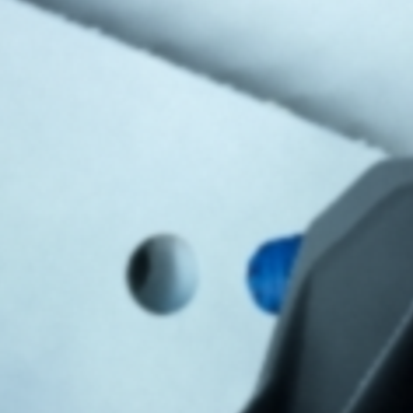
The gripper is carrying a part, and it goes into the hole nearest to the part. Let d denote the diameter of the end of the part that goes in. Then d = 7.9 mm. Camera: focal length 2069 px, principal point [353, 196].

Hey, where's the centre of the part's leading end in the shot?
[276, 277]
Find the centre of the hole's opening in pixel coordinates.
[165, 274]
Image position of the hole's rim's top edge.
[172, 234]
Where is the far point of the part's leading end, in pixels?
[308, 283]
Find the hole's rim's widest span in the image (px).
80 px
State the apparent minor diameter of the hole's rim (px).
71 px
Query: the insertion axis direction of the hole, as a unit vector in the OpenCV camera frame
[-0.50, -0.04, 0.86]
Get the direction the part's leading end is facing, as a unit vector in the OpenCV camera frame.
[-0.58, 0.14, 0.80]
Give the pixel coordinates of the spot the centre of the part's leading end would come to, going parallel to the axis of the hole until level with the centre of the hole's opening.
[192, 263]
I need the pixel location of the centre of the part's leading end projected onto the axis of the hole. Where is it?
[247, 289]
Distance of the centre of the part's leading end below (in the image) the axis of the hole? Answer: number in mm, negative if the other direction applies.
-2
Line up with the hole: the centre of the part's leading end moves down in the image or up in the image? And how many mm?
down, 2 mm
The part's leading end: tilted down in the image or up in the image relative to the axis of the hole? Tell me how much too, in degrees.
Unclear from this view: somewhere between 5° down and 32° down. A closer look or another angle would help.
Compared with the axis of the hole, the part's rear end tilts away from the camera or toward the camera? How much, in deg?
Unclear from this view: probably between 14° toward and 14° away. A closer look or another angle would help.
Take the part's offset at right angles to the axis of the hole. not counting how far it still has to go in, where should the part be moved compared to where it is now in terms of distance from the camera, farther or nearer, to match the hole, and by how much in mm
nearer, 3 mm
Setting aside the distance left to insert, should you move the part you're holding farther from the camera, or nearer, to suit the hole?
Nearer
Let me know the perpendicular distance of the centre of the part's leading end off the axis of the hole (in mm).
4 mm
